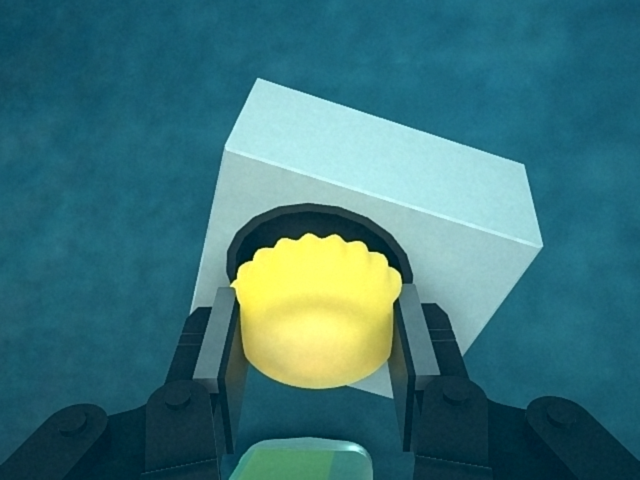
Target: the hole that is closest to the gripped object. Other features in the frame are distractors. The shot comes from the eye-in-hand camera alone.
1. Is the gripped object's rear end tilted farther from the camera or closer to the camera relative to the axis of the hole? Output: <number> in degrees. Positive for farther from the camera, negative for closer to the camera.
-1
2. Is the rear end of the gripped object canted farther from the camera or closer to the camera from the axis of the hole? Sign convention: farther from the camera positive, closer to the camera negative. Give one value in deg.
-1
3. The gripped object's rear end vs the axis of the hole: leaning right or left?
Right
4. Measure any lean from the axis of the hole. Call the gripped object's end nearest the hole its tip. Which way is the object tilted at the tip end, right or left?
Left
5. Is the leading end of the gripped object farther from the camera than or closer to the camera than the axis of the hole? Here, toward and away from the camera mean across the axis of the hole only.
Closer
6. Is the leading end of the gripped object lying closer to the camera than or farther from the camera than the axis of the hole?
Closer
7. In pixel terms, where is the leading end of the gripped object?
(317, 293)
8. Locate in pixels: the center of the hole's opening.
(318, 278)
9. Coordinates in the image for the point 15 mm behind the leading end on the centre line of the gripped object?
(317, 336)
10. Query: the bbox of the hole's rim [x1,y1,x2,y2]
[235, 210, 403, 335]
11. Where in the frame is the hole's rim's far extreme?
(307, 333)
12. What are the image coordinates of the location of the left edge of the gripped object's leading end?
(234, 285)
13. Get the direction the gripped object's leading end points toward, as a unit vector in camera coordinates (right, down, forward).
[0.00, -0.64, 0.76]
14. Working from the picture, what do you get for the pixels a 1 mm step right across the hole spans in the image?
3.6
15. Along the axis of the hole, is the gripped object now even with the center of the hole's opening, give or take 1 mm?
No
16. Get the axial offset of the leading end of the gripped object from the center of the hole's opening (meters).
0.0076
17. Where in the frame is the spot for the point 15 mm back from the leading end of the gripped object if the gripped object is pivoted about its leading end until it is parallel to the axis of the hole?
(309, 335)
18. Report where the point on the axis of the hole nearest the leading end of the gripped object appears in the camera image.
(314, 298)
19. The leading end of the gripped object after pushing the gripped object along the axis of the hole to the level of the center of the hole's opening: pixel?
(321, 274)
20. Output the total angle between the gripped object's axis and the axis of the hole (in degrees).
8
